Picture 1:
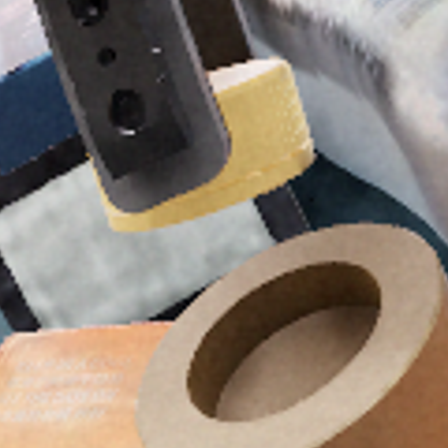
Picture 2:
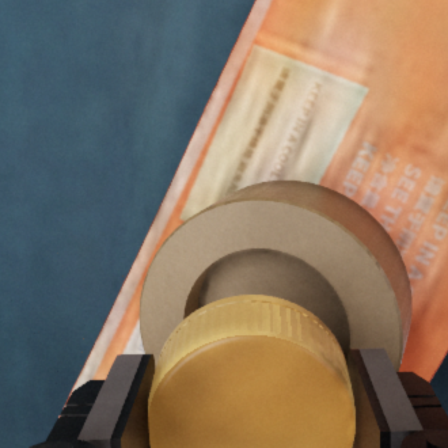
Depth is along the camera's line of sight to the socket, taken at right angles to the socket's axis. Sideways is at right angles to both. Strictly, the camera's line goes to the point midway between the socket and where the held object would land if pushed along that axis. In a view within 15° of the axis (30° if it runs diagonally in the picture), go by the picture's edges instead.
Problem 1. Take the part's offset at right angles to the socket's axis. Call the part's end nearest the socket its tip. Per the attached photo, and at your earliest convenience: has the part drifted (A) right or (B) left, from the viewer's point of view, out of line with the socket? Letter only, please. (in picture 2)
A

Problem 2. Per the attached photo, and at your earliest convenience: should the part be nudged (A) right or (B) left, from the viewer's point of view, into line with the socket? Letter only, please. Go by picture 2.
B

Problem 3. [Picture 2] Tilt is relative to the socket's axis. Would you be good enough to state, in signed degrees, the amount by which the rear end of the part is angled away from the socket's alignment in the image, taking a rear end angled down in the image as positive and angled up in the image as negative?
+6°

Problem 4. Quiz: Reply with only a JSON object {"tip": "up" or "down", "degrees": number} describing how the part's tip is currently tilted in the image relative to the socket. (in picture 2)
{"tip": "up", "degrees": 6}

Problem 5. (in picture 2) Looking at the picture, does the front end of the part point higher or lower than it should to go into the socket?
higher

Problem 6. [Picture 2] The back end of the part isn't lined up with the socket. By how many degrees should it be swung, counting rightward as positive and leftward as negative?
-16°

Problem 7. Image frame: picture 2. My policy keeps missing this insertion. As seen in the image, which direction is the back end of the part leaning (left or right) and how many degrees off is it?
Right, 16 degrees
